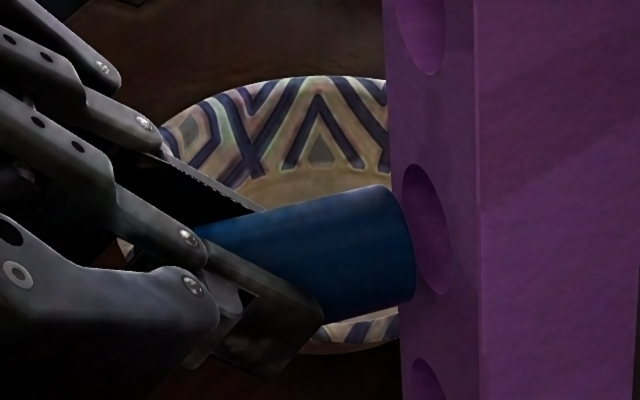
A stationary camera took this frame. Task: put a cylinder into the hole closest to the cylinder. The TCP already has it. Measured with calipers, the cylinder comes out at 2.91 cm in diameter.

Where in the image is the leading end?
x=395, y=243

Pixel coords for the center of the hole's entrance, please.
x=426, y=229

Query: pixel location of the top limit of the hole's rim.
x=410, y=164

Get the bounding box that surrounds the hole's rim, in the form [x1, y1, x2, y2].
[402, 163, 452, 294]

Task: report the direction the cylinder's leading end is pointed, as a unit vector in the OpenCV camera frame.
[0.95, -0.22, 0.23]

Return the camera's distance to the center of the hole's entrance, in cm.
30.0 cm

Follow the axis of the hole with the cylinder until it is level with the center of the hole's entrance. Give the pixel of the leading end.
x=422, y=236

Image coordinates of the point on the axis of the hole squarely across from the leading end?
x=399, y=235

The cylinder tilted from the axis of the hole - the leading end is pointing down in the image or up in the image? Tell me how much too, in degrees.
Up, 1°

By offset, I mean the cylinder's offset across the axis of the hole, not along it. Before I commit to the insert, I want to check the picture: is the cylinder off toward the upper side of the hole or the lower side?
It's off toward the lower side in the picture.

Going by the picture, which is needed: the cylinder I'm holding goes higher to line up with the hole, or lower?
higher

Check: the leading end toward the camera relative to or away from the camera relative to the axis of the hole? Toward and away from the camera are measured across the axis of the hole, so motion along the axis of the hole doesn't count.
Away

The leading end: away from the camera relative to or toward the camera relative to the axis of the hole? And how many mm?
Away, 4.5 mm

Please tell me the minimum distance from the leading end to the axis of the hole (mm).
4.7 mm
